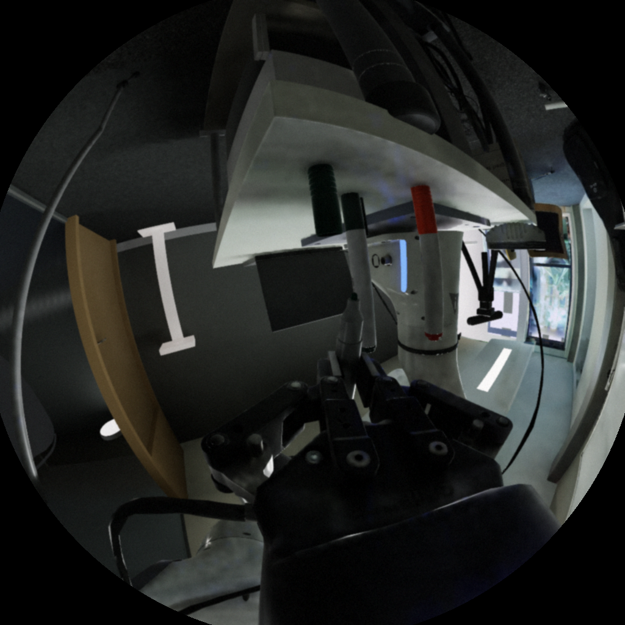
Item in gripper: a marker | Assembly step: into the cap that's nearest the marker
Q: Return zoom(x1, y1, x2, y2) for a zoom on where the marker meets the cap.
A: zoom(250, 200, 420, 370)
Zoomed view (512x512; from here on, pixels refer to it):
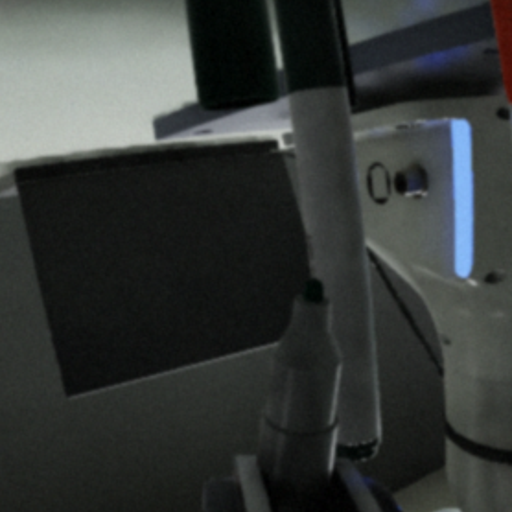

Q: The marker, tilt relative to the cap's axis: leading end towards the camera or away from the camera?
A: towards

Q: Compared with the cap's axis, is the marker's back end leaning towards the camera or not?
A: no

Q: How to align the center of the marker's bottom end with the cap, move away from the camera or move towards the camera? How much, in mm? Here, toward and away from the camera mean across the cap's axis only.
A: Hard to tell from this view: somewhere between 7.0 mm towards and 5.0 mm away. I'd look again from closer, or from another side.

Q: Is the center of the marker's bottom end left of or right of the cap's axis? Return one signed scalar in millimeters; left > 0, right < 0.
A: -9.5

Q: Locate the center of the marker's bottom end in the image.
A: (315, 279)

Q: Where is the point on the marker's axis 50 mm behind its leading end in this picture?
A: (292, 492)

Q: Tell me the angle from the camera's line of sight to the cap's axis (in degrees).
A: 83 degrees

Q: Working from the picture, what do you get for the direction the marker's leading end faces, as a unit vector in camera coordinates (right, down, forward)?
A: [0.02, -0.91, -0.41]

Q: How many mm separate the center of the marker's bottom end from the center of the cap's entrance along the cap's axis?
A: 35.6 mm

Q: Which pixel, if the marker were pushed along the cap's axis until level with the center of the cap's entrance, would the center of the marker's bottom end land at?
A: (289, 94)

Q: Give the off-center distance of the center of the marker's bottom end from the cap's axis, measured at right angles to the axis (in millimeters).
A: 9.9 mm
